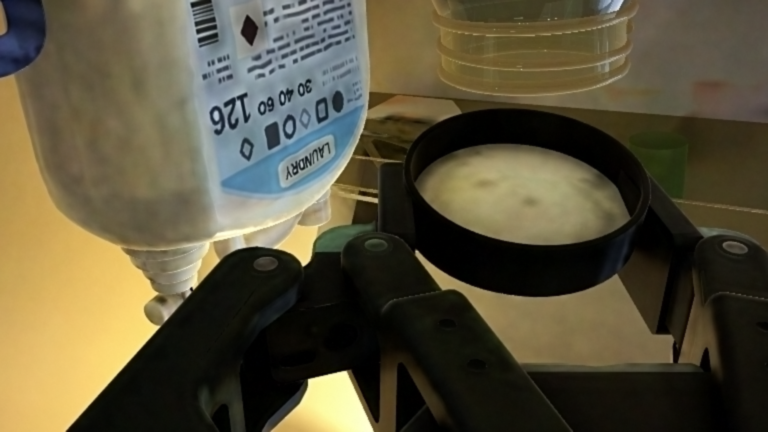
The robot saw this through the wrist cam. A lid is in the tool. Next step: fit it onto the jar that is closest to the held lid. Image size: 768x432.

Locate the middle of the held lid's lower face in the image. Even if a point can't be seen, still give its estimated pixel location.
(525, 169)
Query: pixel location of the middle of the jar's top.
(531, 71)
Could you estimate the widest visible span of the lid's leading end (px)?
249
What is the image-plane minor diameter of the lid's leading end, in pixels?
139
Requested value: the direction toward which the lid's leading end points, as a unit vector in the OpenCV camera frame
[0.03, -0.77, -0.63]
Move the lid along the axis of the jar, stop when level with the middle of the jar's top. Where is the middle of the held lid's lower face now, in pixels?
(525, 106)
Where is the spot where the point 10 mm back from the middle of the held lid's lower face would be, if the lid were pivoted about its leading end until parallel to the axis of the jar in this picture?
(526, 212)
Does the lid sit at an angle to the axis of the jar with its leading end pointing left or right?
right
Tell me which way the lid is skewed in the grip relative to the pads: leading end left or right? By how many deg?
1 degree right
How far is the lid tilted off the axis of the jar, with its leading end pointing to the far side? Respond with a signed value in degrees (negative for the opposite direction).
-13
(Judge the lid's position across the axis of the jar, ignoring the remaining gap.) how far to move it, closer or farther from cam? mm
farther, 27.3 mm
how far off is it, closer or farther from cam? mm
closer, 27.3 mm
